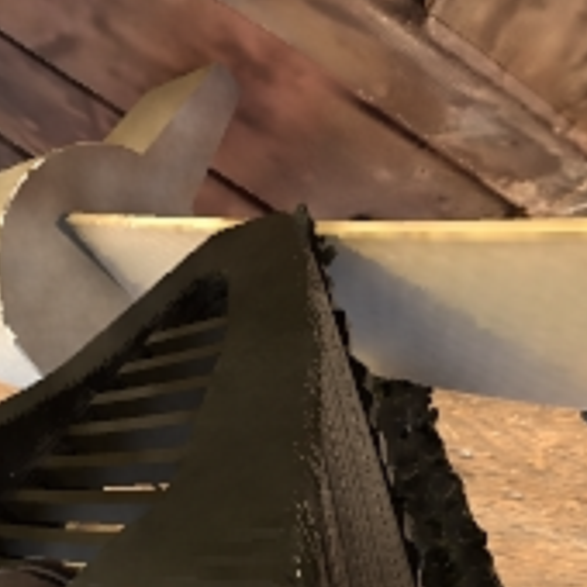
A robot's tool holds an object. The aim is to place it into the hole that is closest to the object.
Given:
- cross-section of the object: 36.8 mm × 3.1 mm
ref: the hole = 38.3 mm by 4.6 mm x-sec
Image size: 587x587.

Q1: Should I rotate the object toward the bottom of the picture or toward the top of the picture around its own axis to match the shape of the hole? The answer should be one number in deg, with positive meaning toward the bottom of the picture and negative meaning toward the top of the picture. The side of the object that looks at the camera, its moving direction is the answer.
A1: 5
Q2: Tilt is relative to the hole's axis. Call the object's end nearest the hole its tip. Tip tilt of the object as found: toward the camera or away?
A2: As found, the tip is tilted 7° away from the camera.
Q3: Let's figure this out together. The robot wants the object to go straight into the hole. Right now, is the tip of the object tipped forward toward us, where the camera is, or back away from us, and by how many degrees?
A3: Back away from us, 7 degrees.
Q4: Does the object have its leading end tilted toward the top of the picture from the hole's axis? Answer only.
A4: Yes
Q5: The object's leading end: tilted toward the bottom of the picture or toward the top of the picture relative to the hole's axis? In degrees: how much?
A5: 9° up
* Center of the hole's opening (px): [113, 269]
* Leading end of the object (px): [115, 271]
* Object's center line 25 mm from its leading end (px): [176, 282]
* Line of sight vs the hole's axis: 36°
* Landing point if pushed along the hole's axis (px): [112, 272]
